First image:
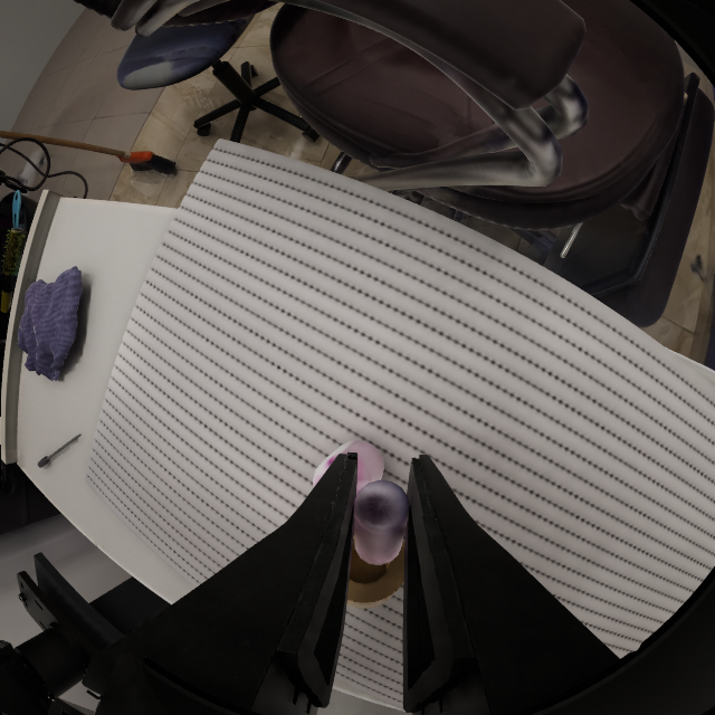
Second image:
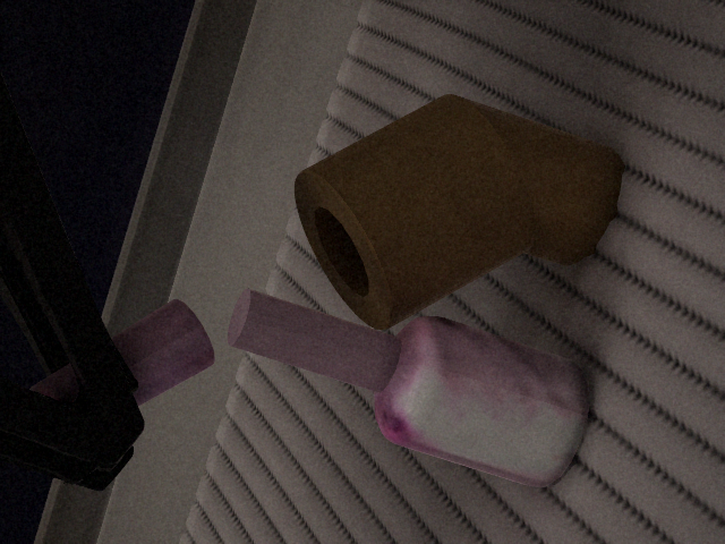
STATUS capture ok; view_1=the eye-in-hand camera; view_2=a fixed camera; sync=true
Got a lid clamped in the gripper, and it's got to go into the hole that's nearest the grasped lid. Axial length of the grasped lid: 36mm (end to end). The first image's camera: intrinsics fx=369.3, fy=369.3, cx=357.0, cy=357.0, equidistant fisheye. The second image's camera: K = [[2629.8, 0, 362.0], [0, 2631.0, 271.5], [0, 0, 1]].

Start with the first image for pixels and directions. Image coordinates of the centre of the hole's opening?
(364, 559)
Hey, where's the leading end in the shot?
(378, 543)
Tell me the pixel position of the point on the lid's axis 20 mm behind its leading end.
(379, 524)
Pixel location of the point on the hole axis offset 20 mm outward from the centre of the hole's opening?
(365, 549)
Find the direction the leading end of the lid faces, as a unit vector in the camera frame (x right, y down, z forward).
[0.02, 0.70, 0.71]
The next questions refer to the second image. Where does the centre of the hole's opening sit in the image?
(341, 251)
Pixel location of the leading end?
(196, 330)
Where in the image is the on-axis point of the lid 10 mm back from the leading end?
(154, 355)
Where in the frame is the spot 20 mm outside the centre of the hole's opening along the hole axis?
(258, 297)
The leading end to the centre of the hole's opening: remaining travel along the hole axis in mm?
33.7 mm
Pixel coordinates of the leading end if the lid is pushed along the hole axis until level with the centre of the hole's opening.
(336, 254)
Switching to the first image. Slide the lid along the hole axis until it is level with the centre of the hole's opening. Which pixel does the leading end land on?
(374, 562)
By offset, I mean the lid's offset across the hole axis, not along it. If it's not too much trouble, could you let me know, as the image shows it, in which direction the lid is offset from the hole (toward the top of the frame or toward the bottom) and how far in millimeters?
Toward the bottom of the frame, 1.1 mm
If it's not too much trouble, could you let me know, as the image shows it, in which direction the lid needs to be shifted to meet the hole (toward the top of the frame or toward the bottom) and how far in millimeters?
Toward the top of the frame, 1.1 mm
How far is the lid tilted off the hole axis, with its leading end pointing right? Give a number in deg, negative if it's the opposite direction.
1
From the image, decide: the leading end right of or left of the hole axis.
Right
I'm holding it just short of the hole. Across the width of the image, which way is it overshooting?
To the right.
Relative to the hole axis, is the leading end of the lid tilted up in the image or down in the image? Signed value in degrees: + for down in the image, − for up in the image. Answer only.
2
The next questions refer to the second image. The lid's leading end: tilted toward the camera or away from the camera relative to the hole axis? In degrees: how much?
Away, 1 deg
